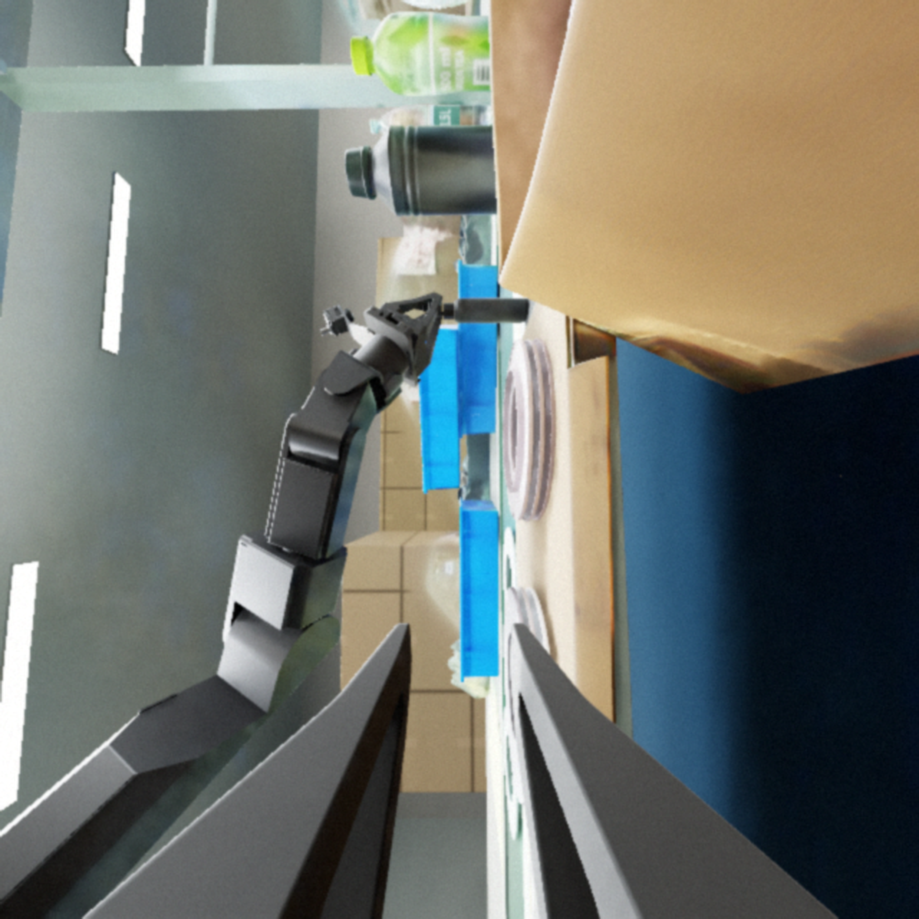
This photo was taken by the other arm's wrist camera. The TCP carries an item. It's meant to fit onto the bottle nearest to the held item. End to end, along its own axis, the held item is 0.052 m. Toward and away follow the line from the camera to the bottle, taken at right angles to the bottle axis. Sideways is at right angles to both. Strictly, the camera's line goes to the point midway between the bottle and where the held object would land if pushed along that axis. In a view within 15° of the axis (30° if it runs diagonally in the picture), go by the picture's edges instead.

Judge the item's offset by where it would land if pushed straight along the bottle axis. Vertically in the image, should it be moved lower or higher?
Lower
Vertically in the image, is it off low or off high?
High
